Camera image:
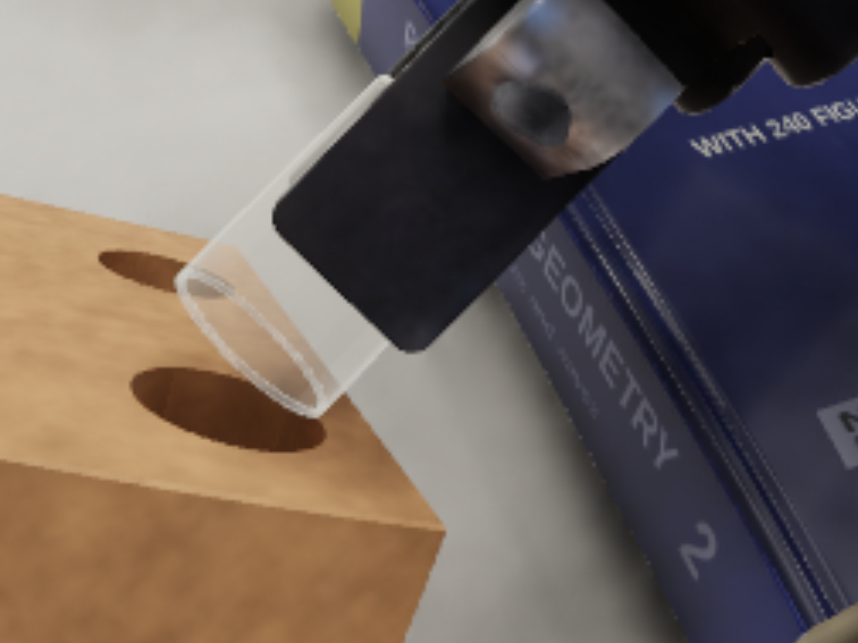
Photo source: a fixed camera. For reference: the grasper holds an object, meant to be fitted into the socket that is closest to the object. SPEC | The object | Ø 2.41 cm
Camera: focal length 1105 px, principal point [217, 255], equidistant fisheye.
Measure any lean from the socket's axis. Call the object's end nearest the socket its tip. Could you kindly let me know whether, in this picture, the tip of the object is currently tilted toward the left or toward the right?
The tip is tilted toward the left.
